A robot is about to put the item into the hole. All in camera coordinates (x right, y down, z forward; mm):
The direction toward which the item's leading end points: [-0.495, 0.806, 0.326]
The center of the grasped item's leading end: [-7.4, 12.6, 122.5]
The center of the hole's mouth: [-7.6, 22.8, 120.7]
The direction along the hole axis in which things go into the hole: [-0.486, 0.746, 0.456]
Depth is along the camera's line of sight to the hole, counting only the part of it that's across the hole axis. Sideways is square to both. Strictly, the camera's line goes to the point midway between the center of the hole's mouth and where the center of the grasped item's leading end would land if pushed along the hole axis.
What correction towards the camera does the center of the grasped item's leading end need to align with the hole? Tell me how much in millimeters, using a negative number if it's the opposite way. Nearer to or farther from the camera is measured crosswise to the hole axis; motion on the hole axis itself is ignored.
5.4
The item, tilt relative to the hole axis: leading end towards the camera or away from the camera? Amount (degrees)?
Towards, 8 degrees
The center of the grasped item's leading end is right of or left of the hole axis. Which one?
Left
